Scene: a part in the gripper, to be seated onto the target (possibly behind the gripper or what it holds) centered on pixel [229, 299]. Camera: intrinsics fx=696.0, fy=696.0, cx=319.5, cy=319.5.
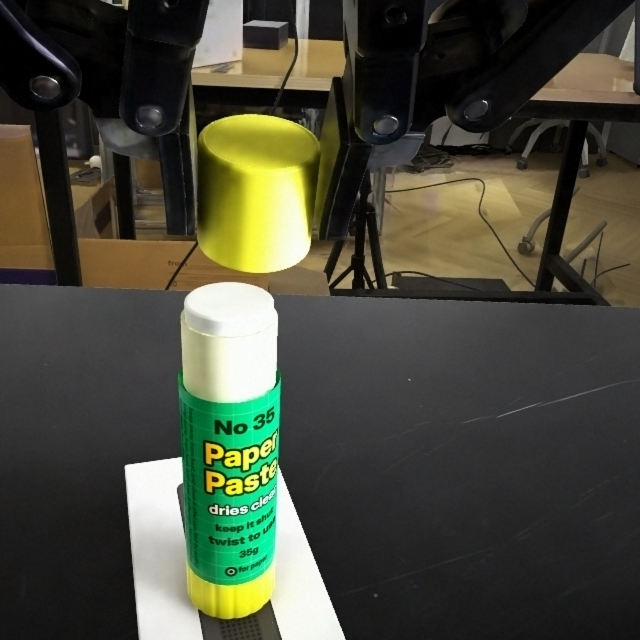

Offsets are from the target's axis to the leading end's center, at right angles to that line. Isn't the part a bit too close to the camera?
No
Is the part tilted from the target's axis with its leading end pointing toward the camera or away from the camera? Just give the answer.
away
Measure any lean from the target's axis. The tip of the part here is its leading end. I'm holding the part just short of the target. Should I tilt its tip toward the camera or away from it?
Toward the camera.
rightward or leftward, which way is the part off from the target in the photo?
rightward
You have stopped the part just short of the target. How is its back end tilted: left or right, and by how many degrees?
Right, 2°
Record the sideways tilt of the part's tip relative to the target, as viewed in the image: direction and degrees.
Left, 2°
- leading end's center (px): (254, 238)
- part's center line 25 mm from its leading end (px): (259, 155)
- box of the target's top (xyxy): [183, 281, 274, 319]
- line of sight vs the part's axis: 55°
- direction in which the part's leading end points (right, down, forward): [-0.11, 0.75, 0.65]
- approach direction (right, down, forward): [-0.05, 0.89, 0.45]
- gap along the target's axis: 17.2 mm
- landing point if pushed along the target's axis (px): (253, 296)
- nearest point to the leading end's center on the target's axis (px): (228, 240)
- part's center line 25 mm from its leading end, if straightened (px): (255, 145)
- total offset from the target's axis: 7.0 mm
